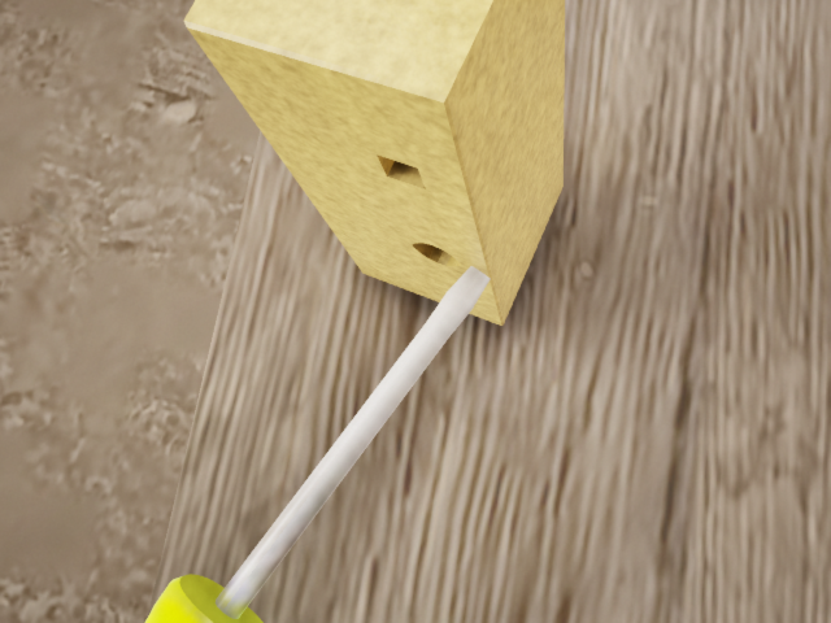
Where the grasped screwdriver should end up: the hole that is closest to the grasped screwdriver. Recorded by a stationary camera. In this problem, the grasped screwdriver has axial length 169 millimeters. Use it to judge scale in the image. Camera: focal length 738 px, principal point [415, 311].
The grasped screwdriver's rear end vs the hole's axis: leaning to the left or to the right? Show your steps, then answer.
Leading end at [480, 272]
50 mm back along its center line: [318, 487]
If it were straight, that would be at [370, 519]
The difference has a component of 60.6 px to the left
At about 5.59 px/mm, that's 60.6 / 5.59 = 10.8 mm
Its rear end leans asin(10.8 / 50) = 12° that way, so its leading end points to the right
So: Left
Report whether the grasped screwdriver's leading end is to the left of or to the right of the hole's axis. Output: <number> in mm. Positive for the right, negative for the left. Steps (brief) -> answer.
Leading end at [480, 272], hole at [436, 254]
Gap along the axis ≈ 0.5 mm
Pushed straight in, it lands at [481, 270]
Its miss has a component of 47.6 px to the right
Scale that way ≈ 5.16 px/mm
Offset = 47.6 / 5.16 = 9.2 mm
So: 9.2
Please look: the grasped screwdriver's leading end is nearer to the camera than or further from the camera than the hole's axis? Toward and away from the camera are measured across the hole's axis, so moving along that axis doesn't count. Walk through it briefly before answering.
Leading end at [480, 272], hole at [436, 254]
Gap along the axis ≈ 0.5 mm
Pushed straight in, it lands at [481, 270]
Its miss has a component of 5.0 px nearer to the camera
Scale that way ≈ 1.48 px/mm
Offset = 5.0 / 1.48 = 3.4 mm
So: Nearer
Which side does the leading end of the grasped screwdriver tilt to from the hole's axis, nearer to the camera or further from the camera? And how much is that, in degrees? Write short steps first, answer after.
If it were straight, the grasped screwdriver would be seen about 73° from end-on
It's seen about 75° from end-on
Its rear end leans 75 - 73 = 2° further from the camera, so its leading end points nearer to the camera
So: 2 degrees nearer
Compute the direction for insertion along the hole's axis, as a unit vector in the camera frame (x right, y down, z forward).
[0.41, -0.89, 0.20]
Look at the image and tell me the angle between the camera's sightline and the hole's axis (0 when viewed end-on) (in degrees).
74
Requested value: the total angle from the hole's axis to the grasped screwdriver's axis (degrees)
13
